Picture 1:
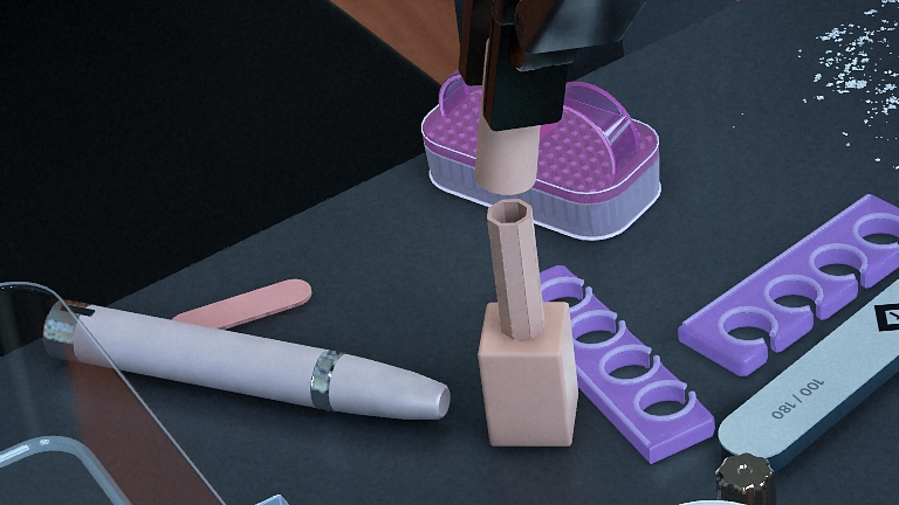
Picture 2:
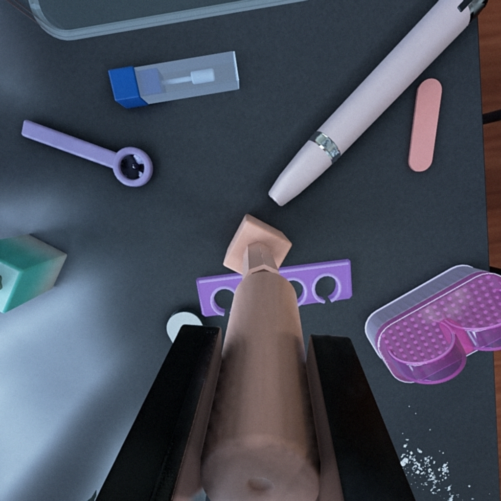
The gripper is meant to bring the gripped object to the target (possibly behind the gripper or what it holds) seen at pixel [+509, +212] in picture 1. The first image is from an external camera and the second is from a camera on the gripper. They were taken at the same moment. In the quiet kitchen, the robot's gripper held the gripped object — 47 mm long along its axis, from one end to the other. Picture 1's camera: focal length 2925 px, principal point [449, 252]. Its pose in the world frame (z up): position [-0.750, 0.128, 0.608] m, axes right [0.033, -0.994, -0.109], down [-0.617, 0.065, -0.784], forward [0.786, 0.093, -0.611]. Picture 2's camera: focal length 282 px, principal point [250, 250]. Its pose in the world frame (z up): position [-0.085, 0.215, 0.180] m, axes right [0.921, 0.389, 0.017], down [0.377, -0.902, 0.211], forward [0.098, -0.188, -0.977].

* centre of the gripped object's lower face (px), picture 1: [505, 175]
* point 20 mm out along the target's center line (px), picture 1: [502, 157]
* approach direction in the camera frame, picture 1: [0.11, 0.78, 0.61]
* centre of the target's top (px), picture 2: [262, 284]
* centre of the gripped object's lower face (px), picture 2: [265, 300]
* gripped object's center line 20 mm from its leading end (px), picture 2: [263, 346]
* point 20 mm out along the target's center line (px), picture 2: [267, 309]
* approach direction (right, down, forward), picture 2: [-0.02, -0.21, 0.98]
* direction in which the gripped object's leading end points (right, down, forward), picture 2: [0.06, -0.35, 0.93]
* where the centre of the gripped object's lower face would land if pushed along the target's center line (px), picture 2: [262, 284]
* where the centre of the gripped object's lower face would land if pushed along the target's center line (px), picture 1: [509, 212]
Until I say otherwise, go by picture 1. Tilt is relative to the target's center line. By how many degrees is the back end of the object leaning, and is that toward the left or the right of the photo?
9.3°, toward the right.
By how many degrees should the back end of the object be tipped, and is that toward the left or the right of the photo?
9.3°, toward the left.
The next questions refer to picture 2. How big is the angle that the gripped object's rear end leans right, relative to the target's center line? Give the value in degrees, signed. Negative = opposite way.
-6.0
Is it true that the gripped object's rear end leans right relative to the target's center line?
no
